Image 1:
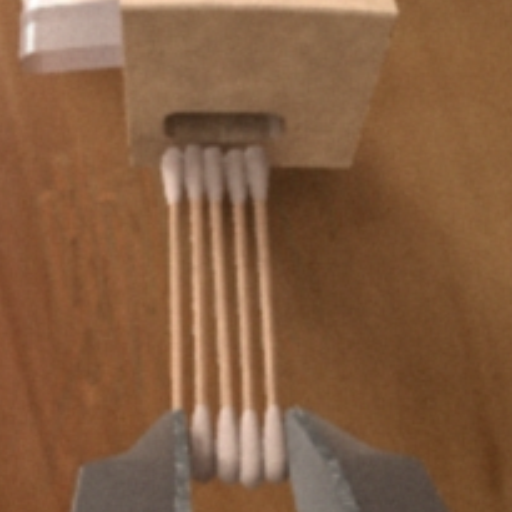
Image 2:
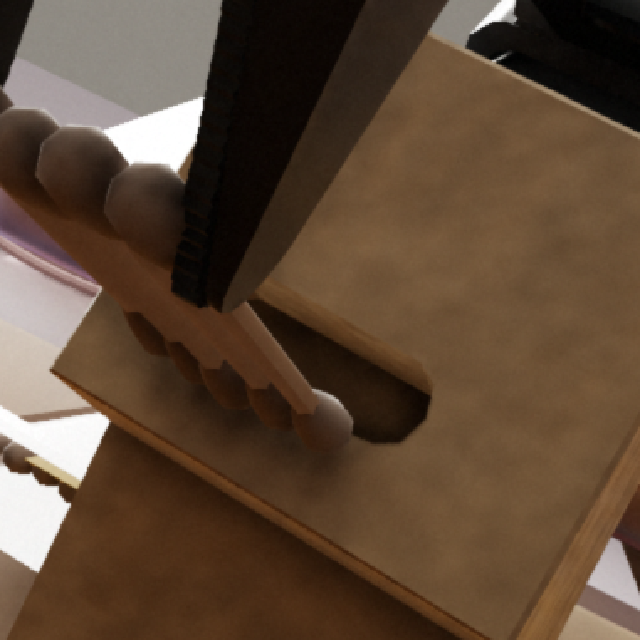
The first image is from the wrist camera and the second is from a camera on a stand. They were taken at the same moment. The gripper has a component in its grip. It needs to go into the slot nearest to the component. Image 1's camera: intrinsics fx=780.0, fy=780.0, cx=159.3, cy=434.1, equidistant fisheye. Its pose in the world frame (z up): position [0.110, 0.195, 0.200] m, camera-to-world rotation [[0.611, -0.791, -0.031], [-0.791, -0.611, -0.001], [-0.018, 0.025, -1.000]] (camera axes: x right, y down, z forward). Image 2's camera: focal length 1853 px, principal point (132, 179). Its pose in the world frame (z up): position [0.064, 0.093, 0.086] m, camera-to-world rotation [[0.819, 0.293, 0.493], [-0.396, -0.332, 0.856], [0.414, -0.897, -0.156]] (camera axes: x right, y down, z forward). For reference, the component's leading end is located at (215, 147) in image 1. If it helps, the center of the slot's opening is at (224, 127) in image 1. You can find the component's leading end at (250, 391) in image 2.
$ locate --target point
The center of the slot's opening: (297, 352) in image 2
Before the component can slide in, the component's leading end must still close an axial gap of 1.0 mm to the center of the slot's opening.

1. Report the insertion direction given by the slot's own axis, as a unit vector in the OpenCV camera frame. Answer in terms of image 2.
[0.23, 0.32, 0.92]
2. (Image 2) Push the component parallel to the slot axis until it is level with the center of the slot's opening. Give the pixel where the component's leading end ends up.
(252, 393)
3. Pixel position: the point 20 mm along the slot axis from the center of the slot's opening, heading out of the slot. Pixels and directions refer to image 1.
(230, 209)
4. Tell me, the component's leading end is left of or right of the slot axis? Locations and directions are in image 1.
Left
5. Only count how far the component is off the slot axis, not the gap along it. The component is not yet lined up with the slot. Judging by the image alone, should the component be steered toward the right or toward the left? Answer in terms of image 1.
Toward the right
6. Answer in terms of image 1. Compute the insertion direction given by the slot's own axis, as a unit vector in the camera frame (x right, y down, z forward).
[-0.01, -0.95, 0.31]
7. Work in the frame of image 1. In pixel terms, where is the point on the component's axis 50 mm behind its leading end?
(225, 377)
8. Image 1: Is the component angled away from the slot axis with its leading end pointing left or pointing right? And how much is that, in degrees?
Right, 0.6 degrees
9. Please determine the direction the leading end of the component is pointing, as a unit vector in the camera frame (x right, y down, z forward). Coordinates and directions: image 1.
[-0.01, -0.96, 0.30]
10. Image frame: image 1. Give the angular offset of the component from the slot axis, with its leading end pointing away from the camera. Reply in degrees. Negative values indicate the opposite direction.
-0.9
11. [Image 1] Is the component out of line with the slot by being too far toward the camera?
No
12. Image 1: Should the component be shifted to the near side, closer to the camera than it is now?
Yes
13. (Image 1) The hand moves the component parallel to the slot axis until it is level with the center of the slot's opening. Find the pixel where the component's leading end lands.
(215, 143)
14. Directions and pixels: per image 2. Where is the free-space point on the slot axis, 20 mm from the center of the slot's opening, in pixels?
(260, 293)
